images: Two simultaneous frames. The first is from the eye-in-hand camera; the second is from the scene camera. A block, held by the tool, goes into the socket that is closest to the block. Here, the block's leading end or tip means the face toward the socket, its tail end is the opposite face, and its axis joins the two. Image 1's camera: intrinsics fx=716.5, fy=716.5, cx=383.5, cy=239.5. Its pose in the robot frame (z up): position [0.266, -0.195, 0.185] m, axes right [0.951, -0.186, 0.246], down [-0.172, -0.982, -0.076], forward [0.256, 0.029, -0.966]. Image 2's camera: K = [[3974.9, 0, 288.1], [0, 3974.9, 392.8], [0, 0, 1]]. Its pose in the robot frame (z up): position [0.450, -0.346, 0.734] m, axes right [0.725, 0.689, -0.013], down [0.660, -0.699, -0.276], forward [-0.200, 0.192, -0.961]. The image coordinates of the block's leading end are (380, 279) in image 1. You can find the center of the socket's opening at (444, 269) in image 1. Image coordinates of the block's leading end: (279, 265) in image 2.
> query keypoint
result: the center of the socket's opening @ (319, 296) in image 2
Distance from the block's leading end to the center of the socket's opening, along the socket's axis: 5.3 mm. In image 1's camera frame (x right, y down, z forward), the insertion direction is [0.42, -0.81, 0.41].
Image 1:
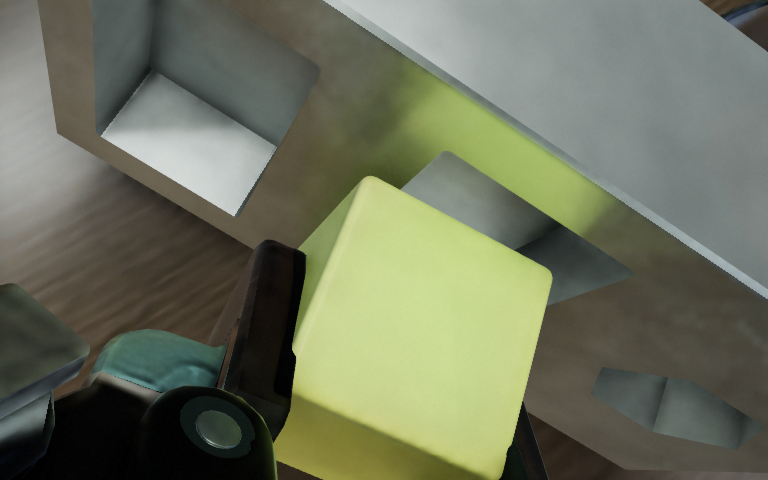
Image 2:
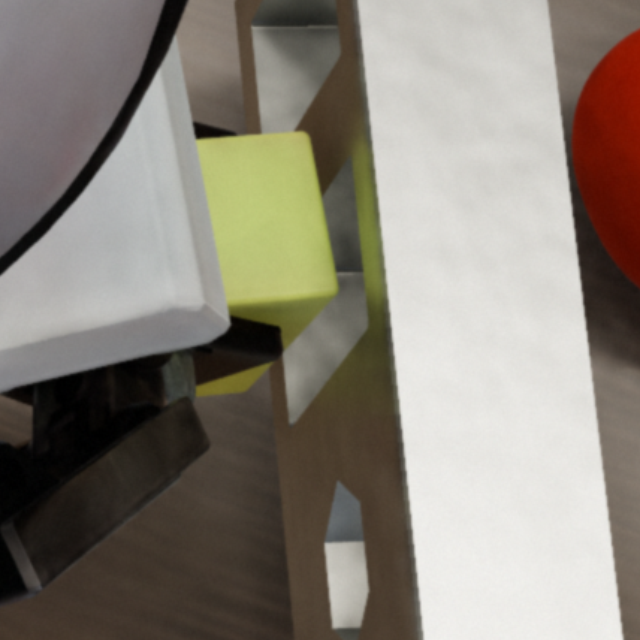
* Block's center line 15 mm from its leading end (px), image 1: (349, 361)
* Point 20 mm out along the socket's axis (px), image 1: (394, 376)
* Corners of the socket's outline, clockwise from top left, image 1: (316, 265), (445, 148), (638, 274), (443, 341)
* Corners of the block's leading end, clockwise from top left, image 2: (310, 128), (342, 294), (250, 393), (221, 238)
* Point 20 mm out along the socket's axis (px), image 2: (207, 298)
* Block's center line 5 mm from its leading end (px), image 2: (252, 268)
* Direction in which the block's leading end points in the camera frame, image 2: [0.95, -0.10, 0.30]
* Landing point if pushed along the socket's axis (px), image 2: (308, 265)
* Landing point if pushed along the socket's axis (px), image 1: (393, 253)
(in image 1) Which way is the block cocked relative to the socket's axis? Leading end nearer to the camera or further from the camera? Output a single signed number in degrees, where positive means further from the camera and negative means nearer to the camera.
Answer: 1
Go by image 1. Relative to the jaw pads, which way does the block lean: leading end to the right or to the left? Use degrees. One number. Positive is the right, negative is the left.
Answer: 1
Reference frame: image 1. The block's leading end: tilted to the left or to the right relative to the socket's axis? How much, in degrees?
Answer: Left, 6 degrees
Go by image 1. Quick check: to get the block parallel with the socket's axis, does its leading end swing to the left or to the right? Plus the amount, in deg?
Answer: Right, 6 degrees
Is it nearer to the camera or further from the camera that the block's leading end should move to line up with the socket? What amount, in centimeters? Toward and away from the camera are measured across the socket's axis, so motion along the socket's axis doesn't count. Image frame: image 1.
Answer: Nearer, 0.35 cm
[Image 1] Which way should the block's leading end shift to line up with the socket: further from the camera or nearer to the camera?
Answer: Nearer
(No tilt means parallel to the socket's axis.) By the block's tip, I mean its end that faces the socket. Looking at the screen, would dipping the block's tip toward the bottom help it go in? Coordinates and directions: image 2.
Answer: Yes
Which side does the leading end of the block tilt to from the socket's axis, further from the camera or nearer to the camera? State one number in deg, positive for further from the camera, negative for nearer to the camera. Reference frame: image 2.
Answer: 4
